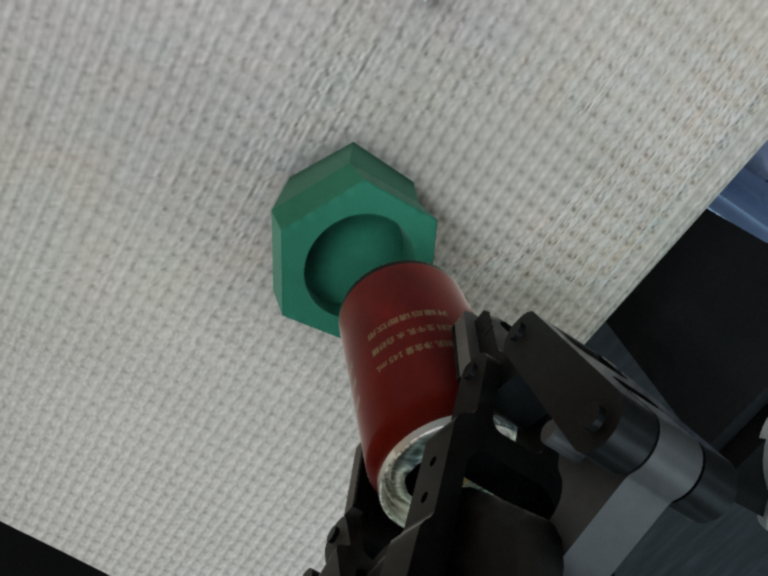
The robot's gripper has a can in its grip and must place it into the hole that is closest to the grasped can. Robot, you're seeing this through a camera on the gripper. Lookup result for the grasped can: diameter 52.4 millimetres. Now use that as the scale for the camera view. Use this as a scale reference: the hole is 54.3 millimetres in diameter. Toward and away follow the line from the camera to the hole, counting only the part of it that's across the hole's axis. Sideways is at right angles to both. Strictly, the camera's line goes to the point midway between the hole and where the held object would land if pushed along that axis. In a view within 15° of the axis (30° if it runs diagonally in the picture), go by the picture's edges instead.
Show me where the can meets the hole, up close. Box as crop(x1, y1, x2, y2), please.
crop(210, 140, 540, 470)
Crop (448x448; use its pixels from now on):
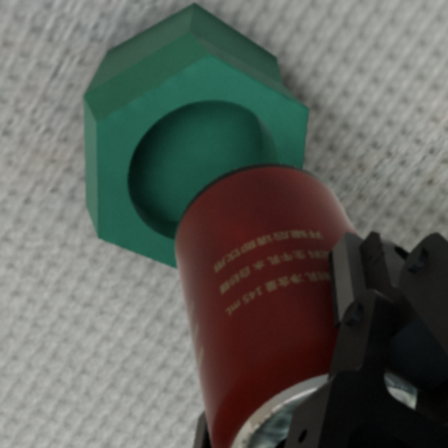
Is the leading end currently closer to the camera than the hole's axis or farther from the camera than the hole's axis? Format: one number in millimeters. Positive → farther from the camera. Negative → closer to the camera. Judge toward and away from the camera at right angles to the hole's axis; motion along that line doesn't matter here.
+2
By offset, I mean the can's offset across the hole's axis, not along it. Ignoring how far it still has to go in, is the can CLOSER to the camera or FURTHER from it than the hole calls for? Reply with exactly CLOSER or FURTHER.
FURTHER
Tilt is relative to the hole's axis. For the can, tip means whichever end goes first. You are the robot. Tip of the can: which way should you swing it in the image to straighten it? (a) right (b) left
b
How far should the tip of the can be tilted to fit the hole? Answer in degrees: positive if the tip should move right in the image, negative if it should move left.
-9°
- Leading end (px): [260, 237]
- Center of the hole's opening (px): [204, 173]
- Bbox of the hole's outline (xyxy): [127, 100, 277, 241]
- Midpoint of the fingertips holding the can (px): [303, 352]
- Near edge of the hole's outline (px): [164, 115]
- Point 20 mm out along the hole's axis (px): [222, 199]
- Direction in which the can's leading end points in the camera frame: [-0.17, -0.52, 0.84]
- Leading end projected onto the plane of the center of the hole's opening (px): [215, 173]
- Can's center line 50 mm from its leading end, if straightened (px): [328, 334]
